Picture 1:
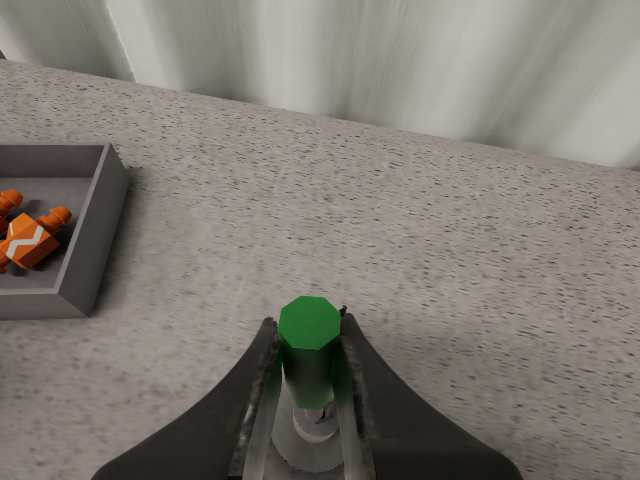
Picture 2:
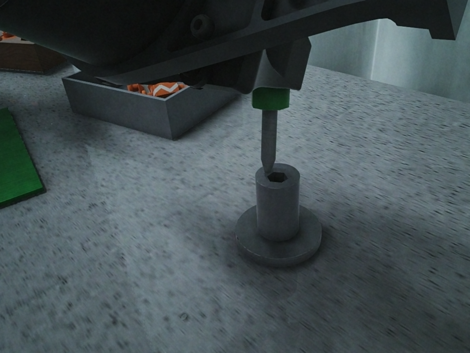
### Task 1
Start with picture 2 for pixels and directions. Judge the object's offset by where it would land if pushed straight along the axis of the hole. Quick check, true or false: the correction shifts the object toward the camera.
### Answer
False
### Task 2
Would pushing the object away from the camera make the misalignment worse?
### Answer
No
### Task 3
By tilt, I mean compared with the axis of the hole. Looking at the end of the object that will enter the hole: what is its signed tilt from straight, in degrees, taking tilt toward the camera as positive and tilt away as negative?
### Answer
12.1°
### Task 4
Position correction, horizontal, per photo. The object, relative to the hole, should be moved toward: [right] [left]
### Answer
Right
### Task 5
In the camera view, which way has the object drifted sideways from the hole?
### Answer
To the left
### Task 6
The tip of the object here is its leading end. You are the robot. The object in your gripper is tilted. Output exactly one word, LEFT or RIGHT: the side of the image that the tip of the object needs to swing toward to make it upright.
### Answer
RIGHT
